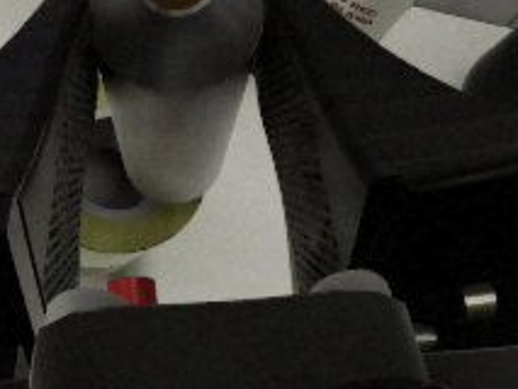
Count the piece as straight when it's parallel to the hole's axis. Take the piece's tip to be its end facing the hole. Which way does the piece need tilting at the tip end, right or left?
Left

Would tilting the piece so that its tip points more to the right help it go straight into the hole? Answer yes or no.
no

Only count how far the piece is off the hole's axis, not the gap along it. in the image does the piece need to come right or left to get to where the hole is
left
